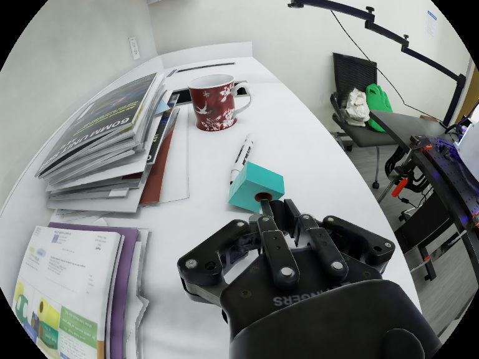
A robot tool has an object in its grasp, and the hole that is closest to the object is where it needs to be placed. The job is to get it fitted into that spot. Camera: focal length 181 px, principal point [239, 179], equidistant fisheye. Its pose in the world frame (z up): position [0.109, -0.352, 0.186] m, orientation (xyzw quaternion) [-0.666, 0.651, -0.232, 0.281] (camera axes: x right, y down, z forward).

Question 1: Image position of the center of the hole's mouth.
[263, 197]
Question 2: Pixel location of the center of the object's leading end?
[275, 204]
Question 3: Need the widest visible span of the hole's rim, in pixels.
18 px
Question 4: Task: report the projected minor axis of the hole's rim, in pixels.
11 px
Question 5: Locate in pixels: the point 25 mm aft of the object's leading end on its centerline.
[278, 227]
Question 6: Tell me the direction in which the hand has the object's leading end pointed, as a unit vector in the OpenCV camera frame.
[-0.01, -0.78, 0.62]
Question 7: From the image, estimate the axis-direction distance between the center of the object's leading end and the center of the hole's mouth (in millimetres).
11.6 mm
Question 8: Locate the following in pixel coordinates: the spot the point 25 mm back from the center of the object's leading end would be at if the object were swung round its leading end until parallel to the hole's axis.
[276, 226]
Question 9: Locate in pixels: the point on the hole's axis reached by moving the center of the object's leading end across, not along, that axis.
[263, 206]
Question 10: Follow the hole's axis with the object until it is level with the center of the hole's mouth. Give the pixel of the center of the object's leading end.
[275, 194]
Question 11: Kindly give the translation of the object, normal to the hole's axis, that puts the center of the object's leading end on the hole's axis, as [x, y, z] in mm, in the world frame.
[0.5, 11.6, -5.7]
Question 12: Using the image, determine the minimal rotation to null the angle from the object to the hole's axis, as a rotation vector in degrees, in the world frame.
[0, 4, -5]
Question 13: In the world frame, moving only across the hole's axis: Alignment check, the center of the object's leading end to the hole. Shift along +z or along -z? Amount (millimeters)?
-z, 5.7 mm
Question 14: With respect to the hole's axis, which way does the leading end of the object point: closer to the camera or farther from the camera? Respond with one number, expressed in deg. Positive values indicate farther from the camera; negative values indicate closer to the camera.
-4.7
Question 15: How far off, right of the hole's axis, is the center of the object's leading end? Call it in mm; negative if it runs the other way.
12.0
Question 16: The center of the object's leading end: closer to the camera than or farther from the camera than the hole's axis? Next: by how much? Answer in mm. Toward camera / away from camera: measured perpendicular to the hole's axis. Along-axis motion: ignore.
closer, 4.8 mm
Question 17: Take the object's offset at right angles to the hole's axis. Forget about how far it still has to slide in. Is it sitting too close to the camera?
Yes
